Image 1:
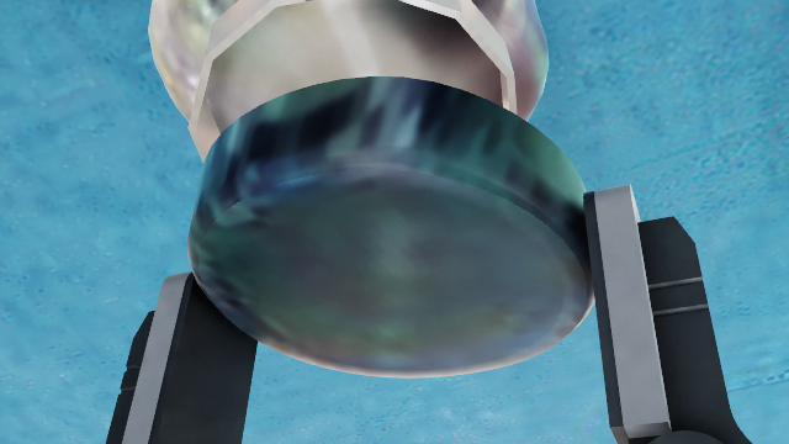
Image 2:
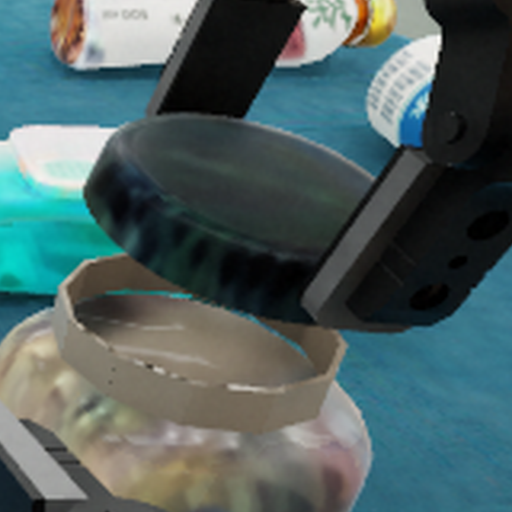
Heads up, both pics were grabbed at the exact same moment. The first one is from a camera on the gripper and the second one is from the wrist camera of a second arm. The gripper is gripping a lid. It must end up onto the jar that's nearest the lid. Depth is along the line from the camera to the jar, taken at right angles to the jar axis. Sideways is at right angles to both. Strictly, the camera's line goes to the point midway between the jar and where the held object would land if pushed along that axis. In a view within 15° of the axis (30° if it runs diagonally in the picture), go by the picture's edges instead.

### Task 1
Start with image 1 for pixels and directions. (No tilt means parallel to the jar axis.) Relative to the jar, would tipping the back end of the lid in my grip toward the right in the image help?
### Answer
Yes

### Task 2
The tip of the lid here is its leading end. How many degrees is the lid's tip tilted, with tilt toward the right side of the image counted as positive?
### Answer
5°

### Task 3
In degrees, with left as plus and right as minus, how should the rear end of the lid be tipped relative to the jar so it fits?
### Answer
-5°

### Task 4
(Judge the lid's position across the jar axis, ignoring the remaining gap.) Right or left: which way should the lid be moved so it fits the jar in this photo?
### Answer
left

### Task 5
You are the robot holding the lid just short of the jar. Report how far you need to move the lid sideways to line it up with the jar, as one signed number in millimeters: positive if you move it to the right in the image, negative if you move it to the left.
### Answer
-6.6 mm

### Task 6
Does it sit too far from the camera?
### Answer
Yes.

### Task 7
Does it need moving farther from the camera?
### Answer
No.

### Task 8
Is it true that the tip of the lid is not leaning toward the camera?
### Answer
No

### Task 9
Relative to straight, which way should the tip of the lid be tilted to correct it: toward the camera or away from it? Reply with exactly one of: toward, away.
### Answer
away
